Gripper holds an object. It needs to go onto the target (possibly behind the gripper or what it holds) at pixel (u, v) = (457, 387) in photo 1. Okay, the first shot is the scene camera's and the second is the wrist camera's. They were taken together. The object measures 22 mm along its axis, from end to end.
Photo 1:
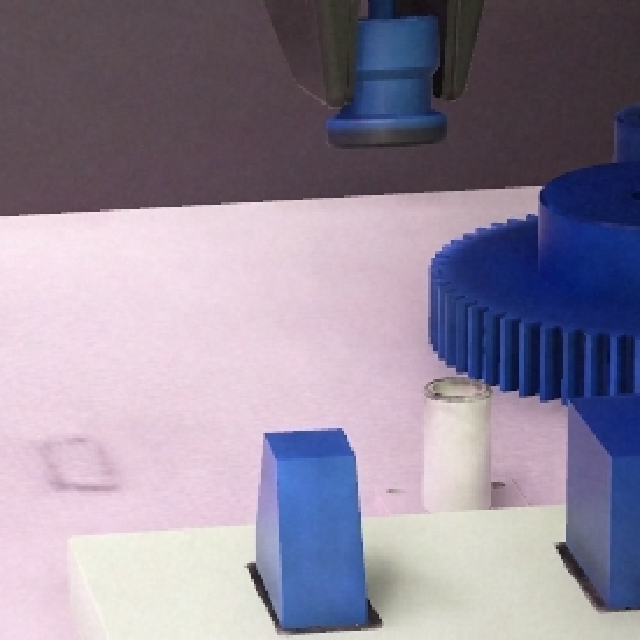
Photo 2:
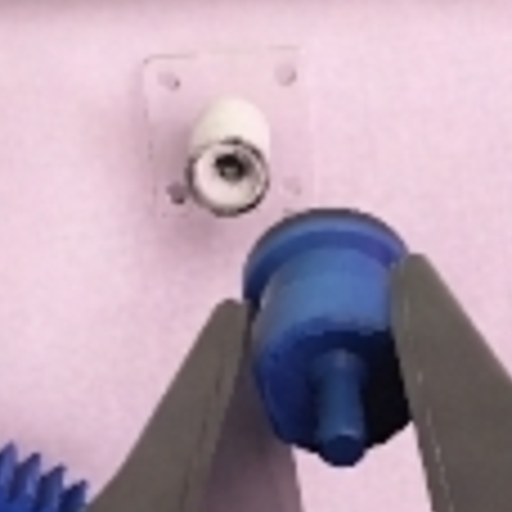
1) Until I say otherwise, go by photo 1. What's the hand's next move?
Tilt the object's tail end 3° to the right and 13° toward the viewer, pivoting on its leading end. Move the object 8.5 mm to the right and 2.4 mm away from the viewer. Then guide it straight on.
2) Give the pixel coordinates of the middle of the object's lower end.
[387, 144]
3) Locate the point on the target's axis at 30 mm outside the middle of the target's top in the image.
[459, 147]
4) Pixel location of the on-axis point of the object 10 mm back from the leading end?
[383, 59]
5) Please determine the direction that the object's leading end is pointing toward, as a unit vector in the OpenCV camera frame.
[0.05, 0.99, 0.10]
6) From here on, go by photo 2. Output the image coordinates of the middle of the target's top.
[227, 177]
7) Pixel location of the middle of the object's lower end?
[328, 279]
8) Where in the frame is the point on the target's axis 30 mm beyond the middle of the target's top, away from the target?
[222, 287]
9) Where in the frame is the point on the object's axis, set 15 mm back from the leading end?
[337, 391]
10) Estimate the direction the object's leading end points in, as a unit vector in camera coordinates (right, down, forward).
[-0.02, -0.58, 0.81]
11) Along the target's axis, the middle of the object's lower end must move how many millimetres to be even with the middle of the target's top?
31.1 mm
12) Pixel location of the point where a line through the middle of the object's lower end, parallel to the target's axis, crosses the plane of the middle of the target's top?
[316, 165]
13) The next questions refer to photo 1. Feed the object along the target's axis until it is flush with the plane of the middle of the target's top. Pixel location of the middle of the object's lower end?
[386, 393]
